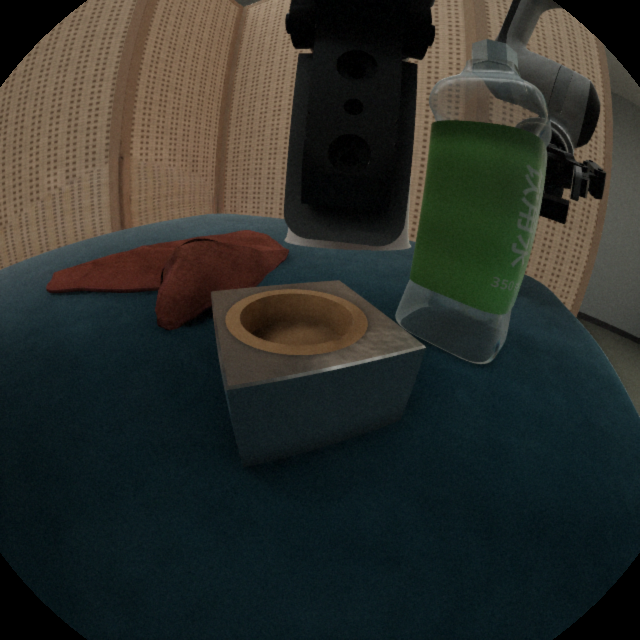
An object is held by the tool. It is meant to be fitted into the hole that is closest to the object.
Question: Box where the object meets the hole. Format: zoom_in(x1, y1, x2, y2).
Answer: zoom_in(110, 90, 470, 450)
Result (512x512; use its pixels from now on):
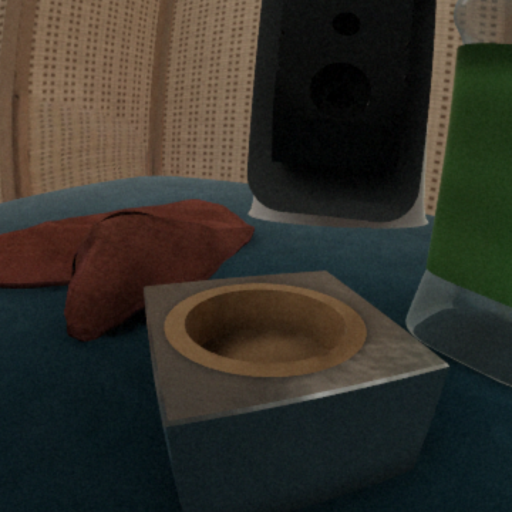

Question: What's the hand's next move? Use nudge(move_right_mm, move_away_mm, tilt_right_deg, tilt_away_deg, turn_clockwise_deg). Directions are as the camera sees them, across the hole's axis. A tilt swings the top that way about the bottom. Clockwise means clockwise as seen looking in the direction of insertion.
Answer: nudge(-12.4, 1.4, 4, -3, 0)

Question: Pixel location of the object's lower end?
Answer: [338, 213]

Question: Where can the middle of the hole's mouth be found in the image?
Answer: [266, 319]

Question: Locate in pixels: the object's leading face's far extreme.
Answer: [333, 204]

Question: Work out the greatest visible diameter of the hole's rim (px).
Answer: 162 px

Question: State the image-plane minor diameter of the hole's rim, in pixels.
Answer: 73 px

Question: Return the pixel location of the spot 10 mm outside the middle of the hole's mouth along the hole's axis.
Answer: [268, 274]

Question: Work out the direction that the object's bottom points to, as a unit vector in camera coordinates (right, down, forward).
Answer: [-0.02, 0.91, 0.41]

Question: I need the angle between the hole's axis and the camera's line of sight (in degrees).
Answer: 63°

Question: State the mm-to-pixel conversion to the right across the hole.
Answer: 4.8

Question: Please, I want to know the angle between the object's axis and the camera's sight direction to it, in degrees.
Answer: 83°

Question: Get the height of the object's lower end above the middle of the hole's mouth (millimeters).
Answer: 23.6 mm

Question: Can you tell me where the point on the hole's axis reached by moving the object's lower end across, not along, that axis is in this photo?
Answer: [272, 206]

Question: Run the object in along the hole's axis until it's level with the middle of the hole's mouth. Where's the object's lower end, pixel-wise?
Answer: [325, 327]

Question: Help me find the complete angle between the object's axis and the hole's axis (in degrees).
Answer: 5°
